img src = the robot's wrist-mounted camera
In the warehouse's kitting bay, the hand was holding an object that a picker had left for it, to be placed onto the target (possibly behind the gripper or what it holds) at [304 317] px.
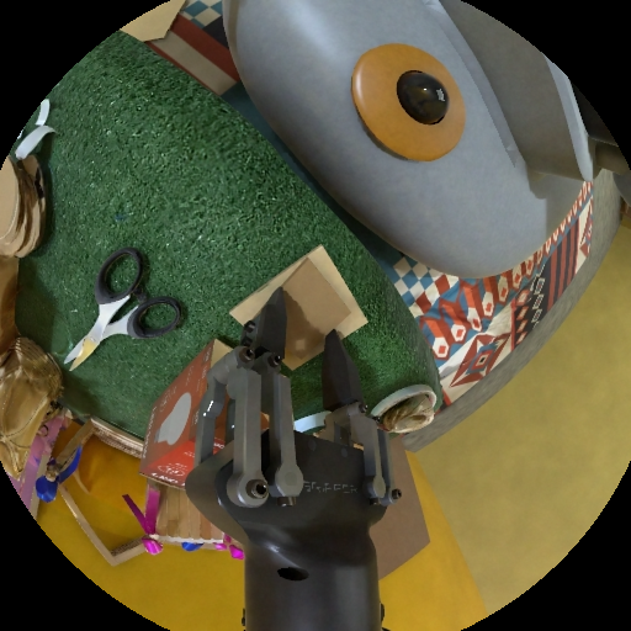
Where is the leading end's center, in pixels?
(303, 312)
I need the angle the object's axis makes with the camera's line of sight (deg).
32
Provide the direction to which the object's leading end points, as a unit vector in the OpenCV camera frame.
[-0.23, -0.51, 0.83]
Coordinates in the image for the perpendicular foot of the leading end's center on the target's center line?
(305, 319)
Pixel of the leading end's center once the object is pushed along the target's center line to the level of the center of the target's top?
(302, 311)
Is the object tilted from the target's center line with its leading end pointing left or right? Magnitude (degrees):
1 degree left
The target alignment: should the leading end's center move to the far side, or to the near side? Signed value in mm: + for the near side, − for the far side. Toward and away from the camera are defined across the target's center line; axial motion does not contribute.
-5.8
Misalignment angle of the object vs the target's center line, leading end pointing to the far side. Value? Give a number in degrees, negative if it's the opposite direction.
2
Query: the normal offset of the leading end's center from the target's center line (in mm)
5.8
